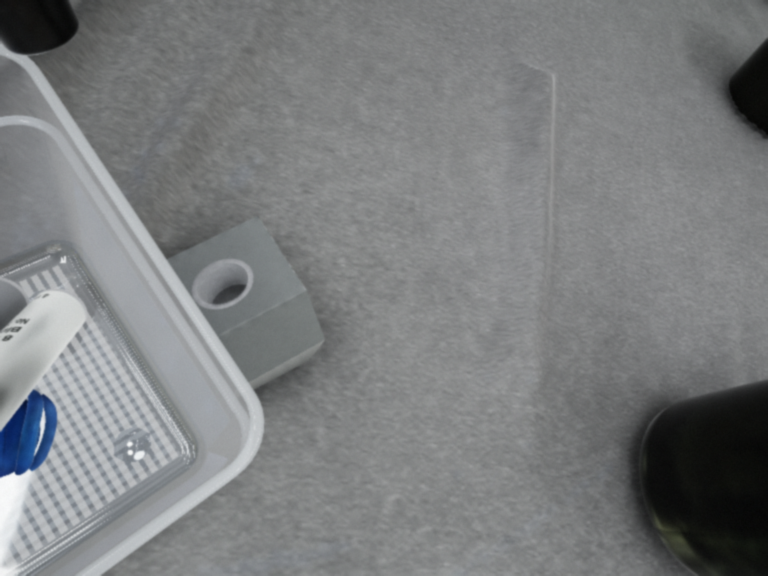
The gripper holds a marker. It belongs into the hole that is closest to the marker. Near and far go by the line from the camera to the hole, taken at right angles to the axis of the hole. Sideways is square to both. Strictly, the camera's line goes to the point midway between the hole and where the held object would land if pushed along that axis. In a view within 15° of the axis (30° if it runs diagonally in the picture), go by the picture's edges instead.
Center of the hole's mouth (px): (222, 283)
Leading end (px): (45, 38)
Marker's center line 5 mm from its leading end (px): (26, 9)
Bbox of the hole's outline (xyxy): [197, 262, 248, 304]
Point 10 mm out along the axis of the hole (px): (210, 263)
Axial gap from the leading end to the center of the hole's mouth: 79.6 mm
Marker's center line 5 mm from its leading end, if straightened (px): (26, 9)
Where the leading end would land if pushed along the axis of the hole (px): (211, 294)

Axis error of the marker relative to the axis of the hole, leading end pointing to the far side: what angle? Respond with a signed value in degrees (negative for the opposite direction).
0

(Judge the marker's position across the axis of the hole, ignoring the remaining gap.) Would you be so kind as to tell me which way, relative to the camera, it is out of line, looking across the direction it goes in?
Toward the camera

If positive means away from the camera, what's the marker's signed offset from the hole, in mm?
-1.7 mm
